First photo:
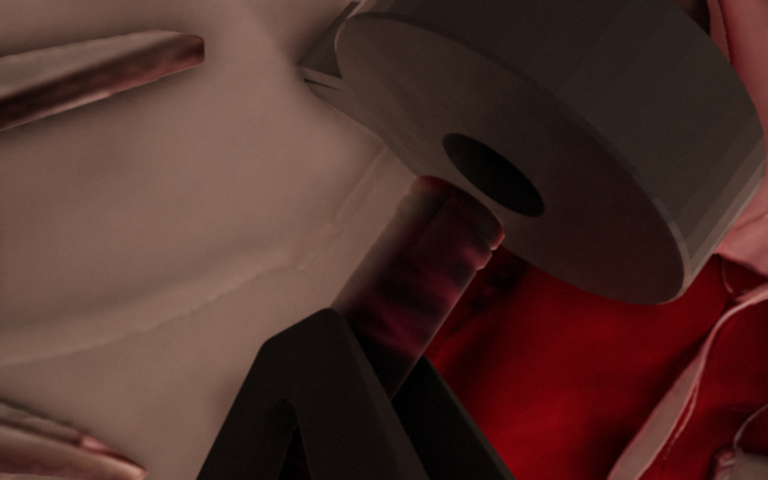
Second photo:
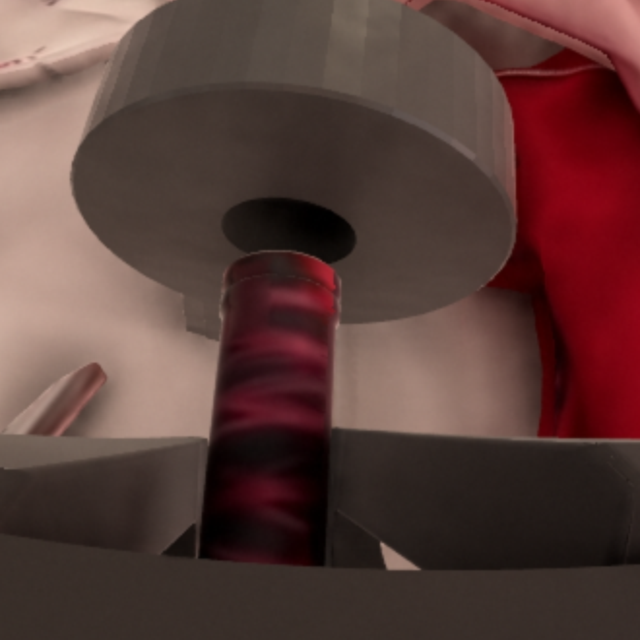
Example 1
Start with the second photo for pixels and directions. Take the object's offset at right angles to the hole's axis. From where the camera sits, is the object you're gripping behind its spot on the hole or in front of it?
Behind

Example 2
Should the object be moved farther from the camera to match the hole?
No

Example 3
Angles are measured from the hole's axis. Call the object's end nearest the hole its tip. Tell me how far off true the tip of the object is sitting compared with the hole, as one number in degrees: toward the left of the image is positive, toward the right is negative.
4°

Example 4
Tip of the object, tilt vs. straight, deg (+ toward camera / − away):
-3°

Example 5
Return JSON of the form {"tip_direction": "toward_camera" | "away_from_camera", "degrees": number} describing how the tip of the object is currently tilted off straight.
{"tip_direction": "away_from_camera", "degrees": 3}

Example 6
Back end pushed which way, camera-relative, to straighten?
Away from the camera.
